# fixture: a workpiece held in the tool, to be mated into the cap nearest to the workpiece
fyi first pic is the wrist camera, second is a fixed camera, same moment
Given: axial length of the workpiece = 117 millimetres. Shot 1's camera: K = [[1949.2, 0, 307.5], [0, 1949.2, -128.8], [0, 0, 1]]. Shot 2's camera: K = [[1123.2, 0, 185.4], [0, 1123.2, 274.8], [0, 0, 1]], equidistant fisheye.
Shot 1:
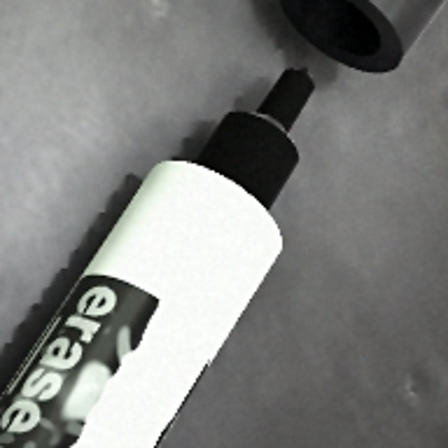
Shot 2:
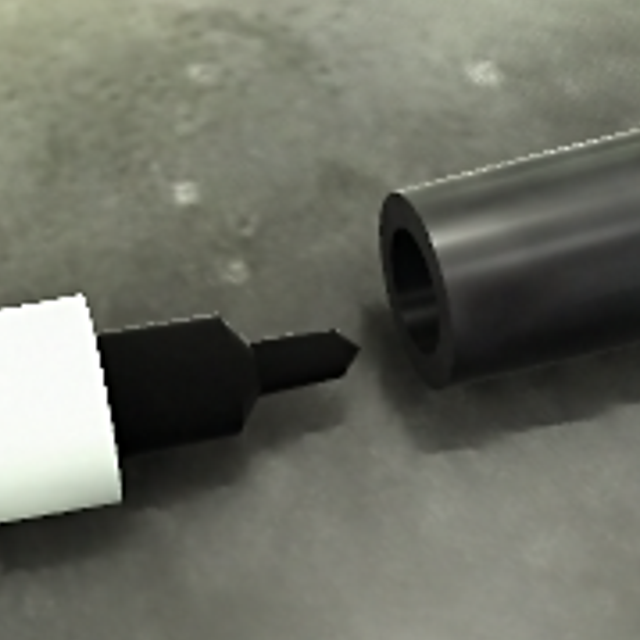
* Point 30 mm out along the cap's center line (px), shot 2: (41, 379)
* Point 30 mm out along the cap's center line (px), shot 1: (193, 231)
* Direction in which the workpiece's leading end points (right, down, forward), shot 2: [0.97, -0.17, 0.15]
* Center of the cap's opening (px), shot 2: (414, 291)
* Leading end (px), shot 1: (307, 67)
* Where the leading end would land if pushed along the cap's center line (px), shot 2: (419, 333)
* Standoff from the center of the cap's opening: 5.0 mm
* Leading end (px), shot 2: (361, 348)

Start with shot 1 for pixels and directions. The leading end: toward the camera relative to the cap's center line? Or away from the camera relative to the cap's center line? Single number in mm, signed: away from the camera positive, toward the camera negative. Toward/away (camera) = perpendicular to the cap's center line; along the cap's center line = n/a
+3.6

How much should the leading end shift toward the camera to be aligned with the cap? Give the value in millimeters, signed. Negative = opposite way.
+3.6
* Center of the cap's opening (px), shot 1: (339, 23)
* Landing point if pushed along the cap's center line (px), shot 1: (330, 35)

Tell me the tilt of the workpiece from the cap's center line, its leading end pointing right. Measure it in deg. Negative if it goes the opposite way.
-2

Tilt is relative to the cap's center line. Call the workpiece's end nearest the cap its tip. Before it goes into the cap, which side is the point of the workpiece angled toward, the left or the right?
It's angled toward the left.
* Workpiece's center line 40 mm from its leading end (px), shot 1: (121, 357)
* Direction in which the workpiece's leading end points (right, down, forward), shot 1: [0.47, -0.67, 0.58]
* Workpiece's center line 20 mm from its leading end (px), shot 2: (113, 396)

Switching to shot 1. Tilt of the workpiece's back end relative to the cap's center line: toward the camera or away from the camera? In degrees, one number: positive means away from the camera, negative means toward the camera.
-4
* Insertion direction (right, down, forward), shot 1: [0.51, -0.68, 0.53]

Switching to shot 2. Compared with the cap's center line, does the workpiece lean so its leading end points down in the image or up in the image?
Down

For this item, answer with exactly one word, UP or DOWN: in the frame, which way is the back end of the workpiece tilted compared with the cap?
UP
